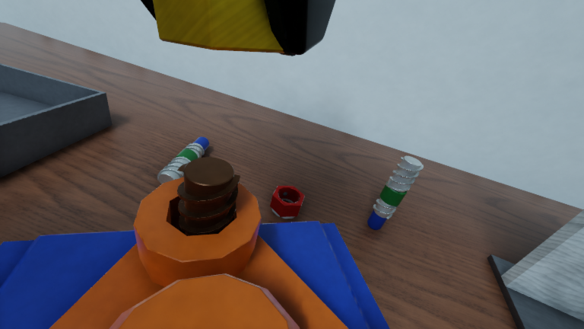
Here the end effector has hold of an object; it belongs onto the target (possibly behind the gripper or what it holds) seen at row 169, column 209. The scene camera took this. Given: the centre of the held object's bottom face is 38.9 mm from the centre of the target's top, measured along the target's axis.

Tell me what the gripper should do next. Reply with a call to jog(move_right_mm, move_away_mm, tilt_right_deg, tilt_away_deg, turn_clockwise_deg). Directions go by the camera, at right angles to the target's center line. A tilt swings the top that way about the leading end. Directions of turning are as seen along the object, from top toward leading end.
jog(-4.2, -1.7, 8, -5, 0)
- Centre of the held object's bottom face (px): (234, 45)
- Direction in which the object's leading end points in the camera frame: [-0.09, 0.86, 0.50]
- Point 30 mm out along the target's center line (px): (214, 79)
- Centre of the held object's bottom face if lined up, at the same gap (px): (216, 42)
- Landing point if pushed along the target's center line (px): (222, 167)
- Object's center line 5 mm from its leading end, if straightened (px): (236, 23)
